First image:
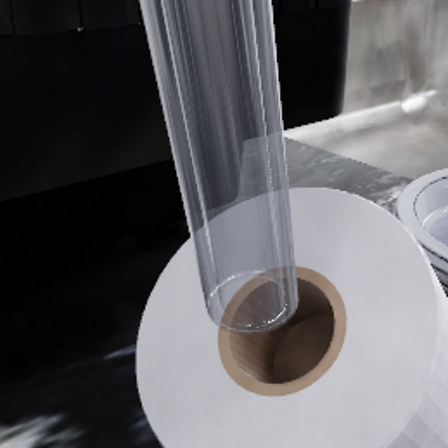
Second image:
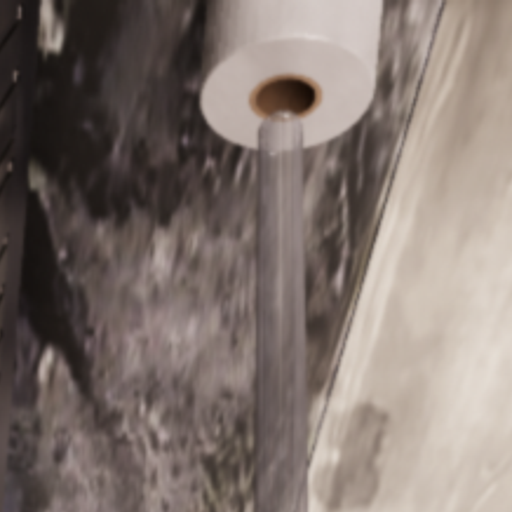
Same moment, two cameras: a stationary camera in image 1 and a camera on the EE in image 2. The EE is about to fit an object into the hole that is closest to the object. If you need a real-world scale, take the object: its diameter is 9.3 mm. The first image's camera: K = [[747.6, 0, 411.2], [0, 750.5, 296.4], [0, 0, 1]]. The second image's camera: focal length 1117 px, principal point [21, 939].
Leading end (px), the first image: [252, 301]
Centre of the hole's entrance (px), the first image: [281, 329]
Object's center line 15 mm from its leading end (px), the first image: [234, 182]
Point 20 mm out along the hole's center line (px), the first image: [194, 256]
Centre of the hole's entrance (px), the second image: [285, 98]
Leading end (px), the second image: [280, 133]
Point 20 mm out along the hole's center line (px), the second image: [276, 197]
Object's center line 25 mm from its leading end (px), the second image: [280, 211]
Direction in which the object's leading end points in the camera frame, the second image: [0.09, -0.92, 0.39]
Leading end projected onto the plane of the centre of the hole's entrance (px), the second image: [283, 97]
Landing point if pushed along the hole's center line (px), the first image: [279, 323]
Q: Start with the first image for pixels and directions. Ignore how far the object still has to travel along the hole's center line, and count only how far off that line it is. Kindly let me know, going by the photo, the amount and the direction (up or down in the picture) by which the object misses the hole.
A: Up, 0.6 mm
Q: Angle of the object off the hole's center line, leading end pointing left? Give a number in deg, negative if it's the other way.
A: 14.1
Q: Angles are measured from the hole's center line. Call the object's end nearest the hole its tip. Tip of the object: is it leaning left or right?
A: Left.
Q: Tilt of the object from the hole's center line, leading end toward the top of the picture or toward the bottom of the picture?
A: Down
